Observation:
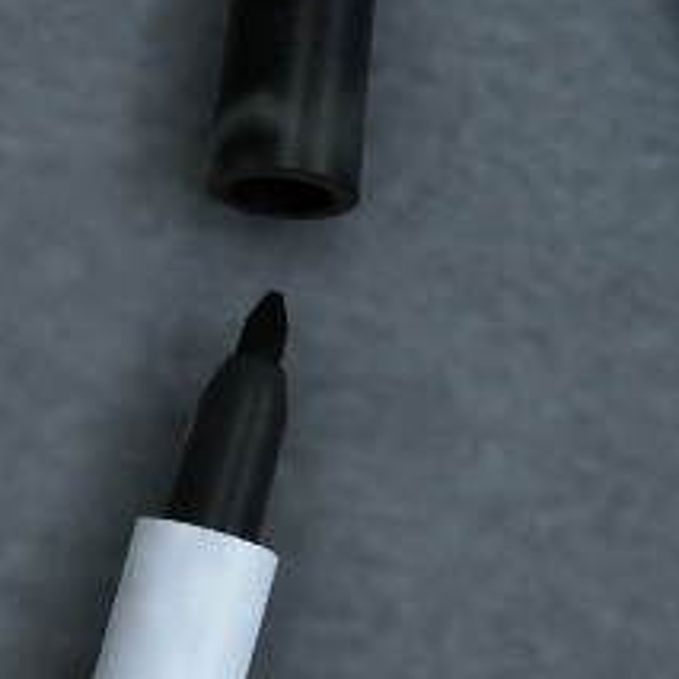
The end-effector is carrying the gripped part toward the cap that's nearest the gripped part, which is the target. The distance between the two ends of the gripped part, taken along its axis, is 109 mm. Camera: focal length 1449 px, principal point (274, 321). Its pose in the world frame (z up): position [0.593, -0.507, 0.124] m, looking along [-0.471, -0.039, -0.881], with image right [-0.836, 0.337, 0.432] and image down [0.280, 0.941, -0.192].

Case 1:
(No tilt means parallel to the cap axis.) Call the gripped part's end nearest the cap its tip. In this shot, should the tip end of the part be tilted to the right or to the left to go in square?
It should be tilted to the left.
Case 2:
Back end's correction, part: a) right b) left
a
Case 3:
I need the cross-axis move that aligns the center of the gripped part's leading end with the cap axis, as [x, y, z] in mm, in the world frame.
[-0.3, 0.1, -1.9]
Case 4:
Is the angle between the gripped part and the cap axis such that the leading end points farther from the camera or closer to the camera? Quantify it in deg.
3 deg farther
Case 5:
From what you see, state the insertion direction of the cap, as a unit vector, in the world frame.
[-0.47, -0.88, 0.03]
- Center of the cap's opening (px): (280, 196)
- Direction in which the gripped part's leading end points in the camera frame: [0.25, -0.92, 0.28]
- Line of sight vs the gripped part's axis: 72 deg
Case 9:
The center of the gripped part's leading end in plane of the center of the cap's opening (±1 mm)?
No
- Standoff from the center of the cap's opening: 10 mm
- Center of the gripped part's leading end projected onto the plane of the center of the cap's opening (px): (286, 190)
